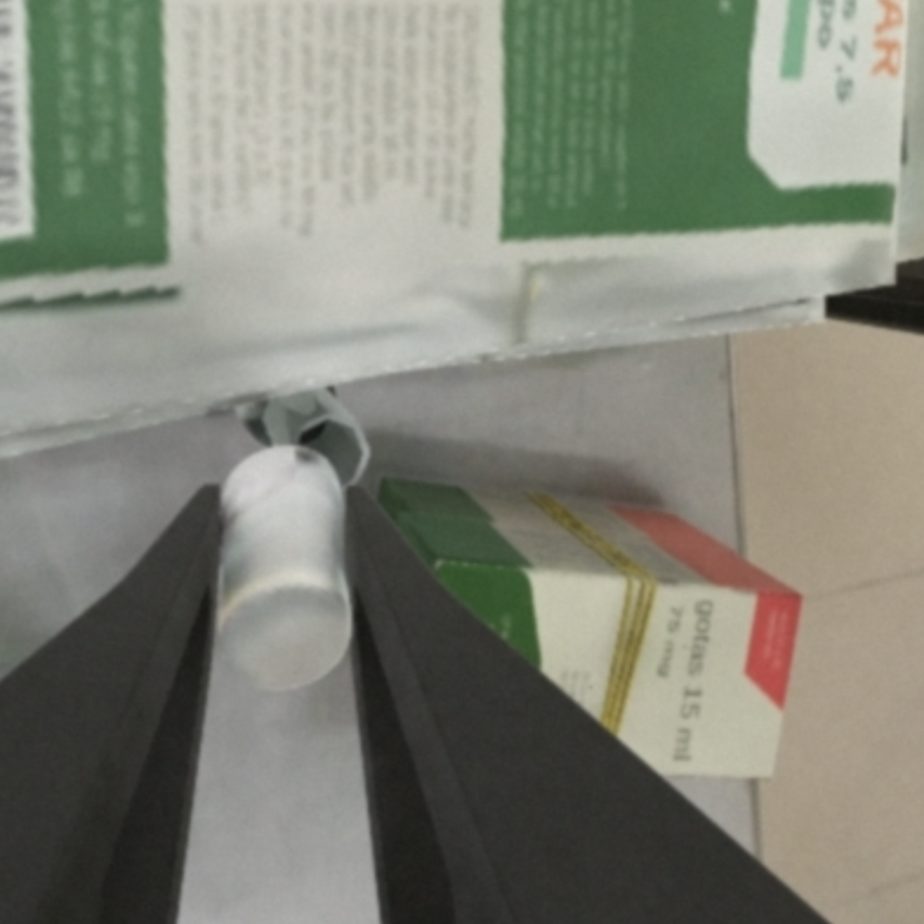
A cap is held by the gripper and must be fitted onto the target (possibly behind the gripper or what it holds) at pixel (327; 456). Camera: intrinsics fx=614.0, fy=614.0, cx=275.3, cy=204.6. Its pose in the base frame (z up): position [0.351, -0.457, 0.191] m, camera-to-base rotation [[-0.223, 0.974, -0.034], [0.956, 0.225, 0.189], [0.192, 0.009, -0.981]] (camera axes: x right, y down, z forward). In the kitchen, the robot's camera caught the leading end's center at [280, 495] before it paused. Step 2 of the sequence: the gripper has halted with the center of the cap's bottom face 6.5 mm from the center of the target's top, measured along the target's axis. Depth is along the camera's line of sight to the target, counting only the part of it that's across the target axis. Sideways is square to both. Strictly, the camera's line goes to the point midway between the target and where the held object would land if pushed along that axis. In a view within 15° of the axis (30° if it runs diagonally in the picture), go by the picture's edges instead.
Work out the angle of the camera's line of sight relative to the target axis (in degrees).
28
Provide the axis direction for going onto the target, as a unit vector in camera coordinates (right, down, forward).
[-0.19, -0.01, 0.98]
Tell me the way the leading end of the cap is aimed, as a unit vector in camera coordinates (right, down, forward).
[-0.01, -0.19, 0.98]
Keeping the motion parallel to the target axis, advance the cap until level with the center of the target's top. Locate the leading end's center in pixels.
[273, 479]
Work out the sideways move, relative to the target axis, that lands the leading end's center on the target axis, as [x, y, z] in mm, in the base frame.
[-5.9, 9.8, 0.0]
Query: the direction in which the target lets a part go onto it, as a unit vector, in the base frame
[0.00, 0.00, -1.00]
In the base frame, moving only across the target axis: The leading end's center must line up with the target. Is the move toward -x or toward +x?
-x
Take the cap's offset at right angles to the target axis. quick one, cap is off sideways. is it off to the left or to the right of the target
to the left
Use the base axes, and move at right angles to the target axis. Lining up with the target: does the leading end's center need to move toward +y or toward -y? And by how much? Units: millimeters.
9.8 mm +y
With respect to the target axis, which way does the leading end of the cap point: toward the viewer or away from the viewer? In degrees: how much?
5 degrees toward
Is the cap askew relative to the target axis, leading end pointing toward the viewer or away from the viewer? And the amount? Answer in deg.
5 degrees toward
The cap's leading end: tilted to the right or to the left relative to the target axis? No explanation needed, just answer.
right
